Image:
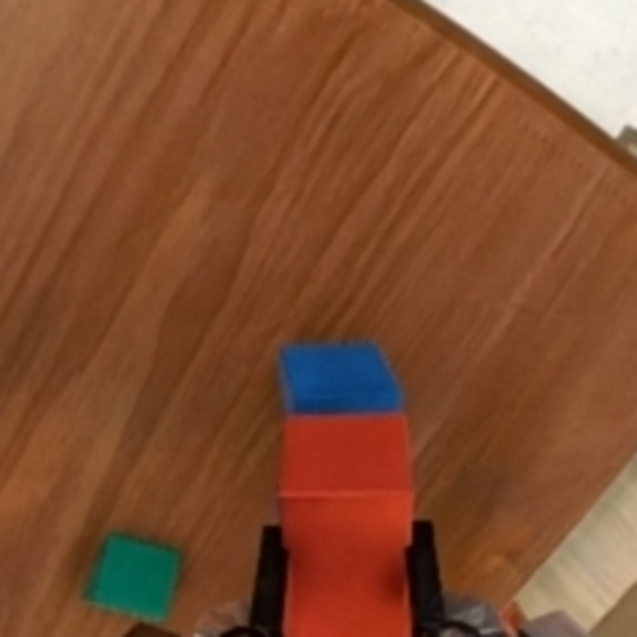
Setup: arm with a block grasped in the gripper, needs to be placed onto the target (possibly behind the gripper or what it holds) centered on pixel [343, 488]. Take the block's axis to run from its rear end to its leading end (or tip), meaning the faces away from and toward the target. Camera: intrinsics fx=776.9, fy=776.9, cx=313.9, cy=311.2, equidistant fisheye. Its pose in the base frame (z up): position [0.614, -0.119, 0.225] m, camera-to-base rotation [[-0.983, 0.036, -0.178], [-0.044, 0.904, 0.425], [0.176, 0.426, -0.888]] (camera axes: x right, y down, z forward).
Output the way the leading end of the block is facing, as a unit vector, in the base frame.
[-0.20, -0.09, -0.98]

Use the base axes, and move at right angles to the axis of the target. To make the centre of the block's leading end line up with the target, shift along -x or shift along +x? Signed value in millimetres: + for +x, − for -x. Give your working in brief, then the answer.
Move right ≈ -0.2 mm, along [-0.95, -0.31, 0.00]
Move to the far side ≈ 1.7 mm, along [-0.31, 0.95, 0.00]
x: -0.2 × -0.95 + 1.7 × -0.31 = -0.3 mm
Final answer: -0.3

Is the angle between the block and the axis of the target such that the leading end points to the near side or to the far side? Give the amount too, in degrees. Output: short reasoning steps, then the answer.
Leading end at [348, 500]
20 mm back along its center line: [348, 555]
If it were straight, that would be at [365, 550]
The difference has a component of 1.1 px to the far side
At about 2.8 px/mm, that's 1.1 / 2.8 = 0.4 mm
Its rear end leans asin(0.4 / 20) = 1° that way, so its leading end points to the near side
Final answer: near side, 1°

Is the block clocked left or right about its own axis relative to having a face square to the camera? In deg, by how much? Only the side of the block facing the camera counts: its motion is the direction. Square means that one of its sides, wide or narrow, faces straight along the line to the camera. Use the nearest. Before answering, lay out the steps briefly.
Across its leading end, its midline runs from [293, 501] to [403, 498]
Square to the camera, that would run from [293, 500] to [402, 499]
So it's rolled about 1° left
Final answer: left, 1°

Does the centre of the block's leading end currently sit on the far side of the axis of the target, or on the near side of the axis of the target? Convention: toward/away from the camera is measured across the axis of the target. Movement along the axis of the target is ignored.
near side

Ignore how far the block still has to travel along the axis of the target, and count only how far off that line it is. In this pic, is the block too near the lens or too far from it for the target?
Too near

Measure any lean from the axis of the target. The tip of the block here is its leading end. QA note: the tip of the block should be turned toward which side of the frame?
Left

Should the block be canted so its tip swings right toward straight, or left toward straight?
Left

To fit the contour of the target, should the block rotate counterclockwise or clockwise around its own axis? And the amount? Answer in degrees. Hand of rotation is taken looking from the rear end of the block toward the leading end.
clockwise, 6°

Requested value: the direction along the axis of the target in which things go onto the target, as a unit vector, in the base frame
[0.00, 0.00, -1.00]

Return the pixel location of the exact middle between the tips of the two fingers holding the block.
[348, 551]

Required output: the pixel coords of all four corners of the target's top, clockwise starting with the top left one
[294, 399], [404, 392], [383, 561], [288, 570]

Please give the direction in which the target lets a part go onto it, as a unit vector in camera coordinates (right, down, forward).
[-0.18, -0.43, 0.89]

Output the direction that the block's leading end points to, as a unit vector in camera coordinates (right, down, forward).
[0.03, -0.50, 0.86]

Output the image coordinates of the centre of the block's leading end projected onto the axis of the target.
[349, 505]

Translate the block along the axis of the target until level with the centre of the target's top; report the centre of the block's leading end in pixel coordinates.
[342, 483]
